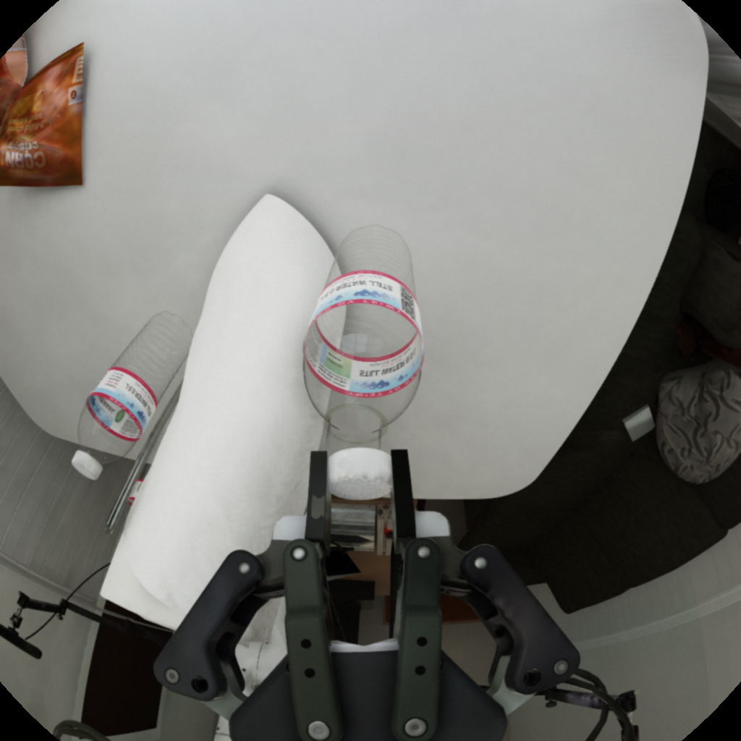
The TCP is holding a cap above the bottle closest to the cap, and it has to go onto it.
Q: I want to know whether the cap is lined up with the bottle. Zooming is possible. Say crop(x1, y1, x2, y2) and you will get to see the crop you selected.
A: crop(310, 390, 420, 500)
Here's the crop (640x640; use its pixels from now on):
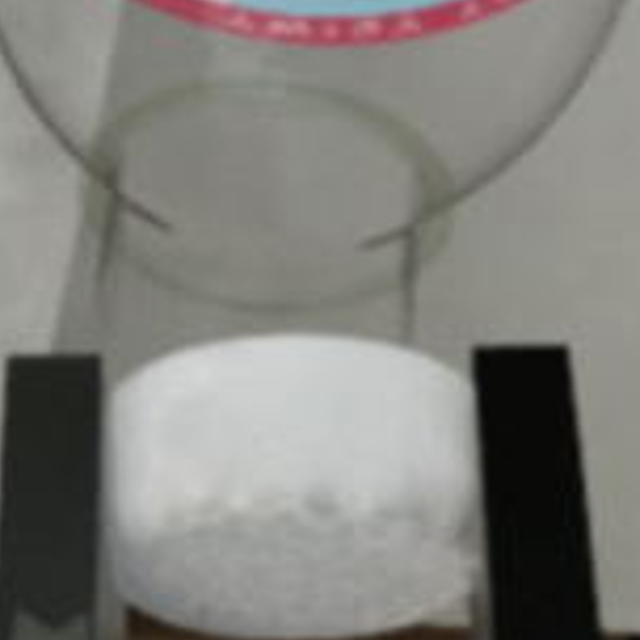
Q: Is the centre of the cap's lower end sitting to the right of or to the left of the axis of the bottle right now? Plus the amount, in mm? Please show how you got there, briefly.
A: Leading end at [294, 427], bottle at [252, 321]
Gap along the axis ≈ 4.4 mm
Pushed straight on, it lands at [299, 377]
Its miss has a component of 51.8 px right
Scale that way ≈ 14.02 px/mm
Offset = 51.8 / 14.02 = 3.7 mm
So: 3.7 mm right
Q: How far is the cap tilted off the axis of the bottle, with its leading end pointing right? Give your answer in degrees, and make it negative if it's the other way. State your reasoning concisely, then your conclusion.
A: Leading end at [294, 427]
10 mm back along its center line: [296, 555]
If it were straight, that would be at [284, 549]
The difference has a component of 13.0 px right
At about 14.6 px/mm, that's 13.0 / 14.6 = 0.9 mm
Its rear end leans asin(0.9 / 10) = 5° that way, so its leading end points left
So: -5
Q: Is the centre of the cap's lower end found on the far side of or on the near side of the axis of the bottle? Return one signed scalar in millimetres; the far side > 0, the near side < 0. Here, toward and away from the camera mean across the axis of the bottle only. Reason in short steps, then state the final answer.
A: Leading end at [294, 427], bottle at [252, 321]
Gap along the axis ≈ 4.4 mm
Pushed straight on, it lands at [299, 377]
Its miss has a component of 51.0 px to the far side
Scale that way ≈ 7.74 px/mm
Offset = 51.0 / 7.74 = 6.6 mm
So: 6.6
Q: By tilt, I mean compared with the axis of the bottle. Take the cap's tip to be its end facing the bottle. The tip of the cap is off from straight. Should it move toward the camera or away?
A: away
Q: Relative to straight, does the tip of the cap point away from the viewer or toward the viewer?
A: toward
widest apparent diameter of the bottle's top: 318 px
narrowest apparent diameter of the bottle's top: 179 px
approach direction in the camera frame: [0.05, -0.67, 0.74]
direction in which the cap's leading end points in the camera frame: [-0.03, -0.74, 0.68]
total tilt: 7°
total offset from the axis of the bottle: 7.6 mm
